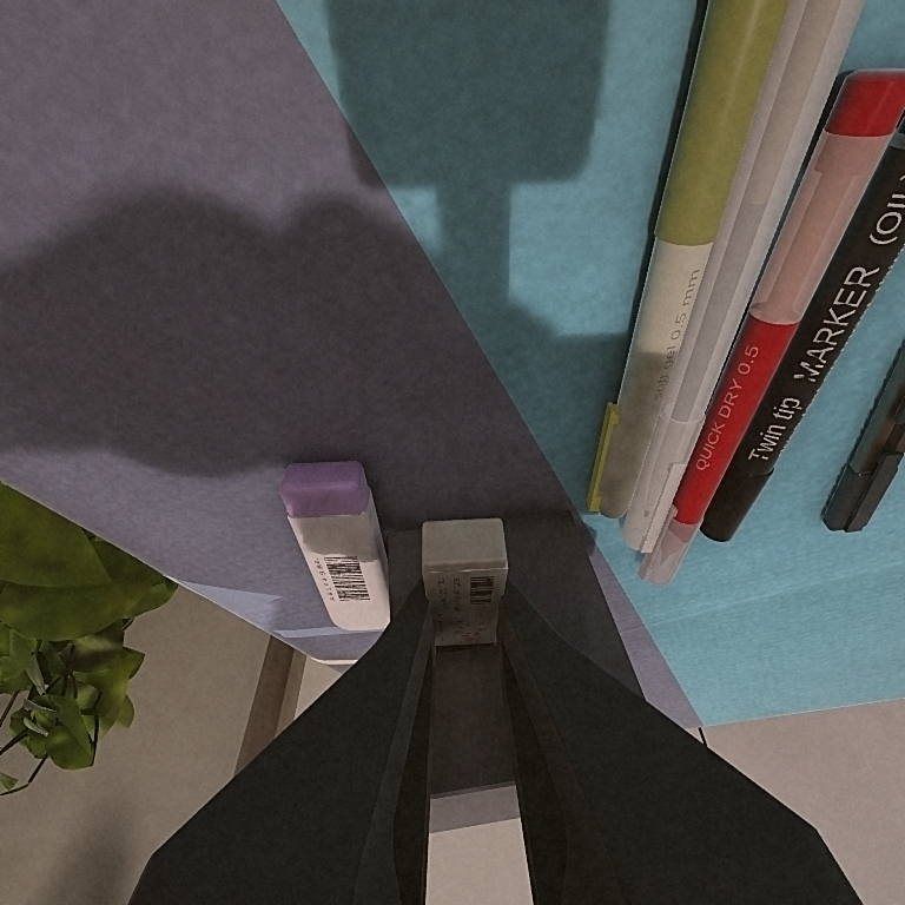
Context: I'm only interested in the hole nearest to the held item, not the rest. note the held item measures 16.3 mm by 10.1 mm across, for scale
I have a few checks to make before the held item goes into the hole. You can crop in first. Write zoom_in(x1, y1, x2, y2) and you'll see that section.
zoom_in(330, 470, 580, 720)
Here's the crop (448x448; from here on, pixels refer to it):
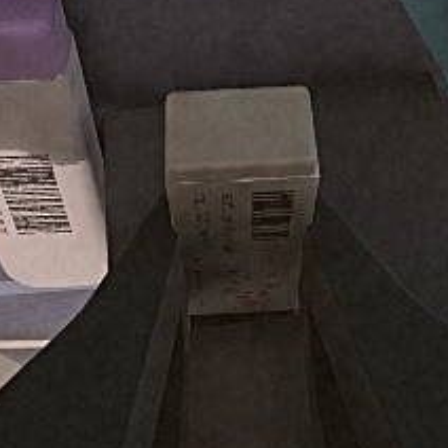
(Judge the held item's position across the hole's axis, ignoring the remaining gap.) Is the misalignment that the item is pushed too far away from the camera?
No
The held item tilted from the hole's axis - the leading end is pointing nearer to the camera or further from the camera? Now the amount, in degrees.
further, 7.5 degrees
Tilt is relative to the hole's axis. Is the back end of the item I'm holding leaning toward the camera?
Yes.
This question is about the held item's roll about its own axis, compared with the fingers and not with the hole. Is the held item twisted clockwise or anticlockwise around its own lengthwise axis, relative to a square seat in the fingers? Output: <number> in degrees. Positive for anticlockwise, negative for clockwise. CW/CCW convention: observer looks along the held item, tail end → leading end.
0.8
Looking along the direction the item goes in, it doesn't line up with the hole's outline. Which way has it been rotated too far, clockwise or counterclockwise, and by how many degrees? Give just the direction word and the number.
clockwise 5.1
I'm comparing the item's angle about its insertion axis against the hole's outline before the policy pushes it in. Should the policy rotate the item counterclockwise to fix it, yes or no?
Yes.
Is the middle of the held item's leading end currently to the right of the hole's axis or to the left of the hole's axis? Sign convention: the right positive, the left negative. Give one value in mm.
-1
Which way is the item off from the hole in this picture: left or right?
left
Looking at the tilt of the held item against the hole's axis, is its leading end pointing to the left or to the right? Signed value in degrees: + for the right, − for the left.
-0.7
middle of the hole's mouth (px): [244, 279]
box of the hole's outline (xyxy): [178, 232, 314, 330]
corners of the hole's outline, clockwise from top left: [178, 248], [297, 232], [314, 311], [187, 330]
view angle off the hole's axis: 25.4 degrees
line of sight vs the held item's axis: 17.7 degrees
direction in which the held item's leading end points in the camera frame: [0.02, 0.62, 0.79]
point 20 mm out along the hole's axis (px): [242, 214]
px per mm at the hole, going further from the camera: 6.1
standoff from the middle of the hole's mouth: 3 mm
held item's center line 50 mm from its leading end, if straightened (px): [232, 77]
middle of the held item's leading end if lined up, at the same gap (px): [244, 269]
